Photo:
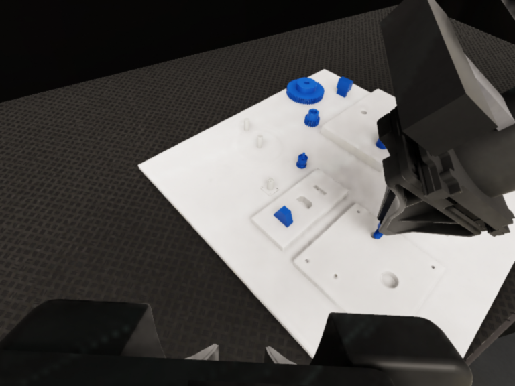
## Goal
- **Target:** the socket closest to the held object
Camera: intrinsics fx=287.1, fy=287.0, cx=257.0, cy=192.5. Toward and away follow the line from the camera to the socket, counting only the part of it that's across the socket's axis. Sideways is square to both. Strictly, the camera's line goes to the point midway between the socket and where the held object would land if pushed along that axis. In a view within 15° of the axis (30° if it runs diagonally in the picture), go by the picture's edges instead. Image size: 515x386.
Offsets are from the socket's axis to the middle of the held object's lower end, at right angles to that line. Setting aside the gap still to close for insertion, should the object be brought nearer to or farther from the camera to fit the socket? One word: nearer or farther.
farther
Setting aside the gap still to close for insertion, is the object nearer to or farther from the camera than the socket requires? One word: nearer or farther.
nearer
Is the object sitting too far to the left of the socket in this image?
No
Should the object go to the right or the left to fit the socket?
It should go to the left.
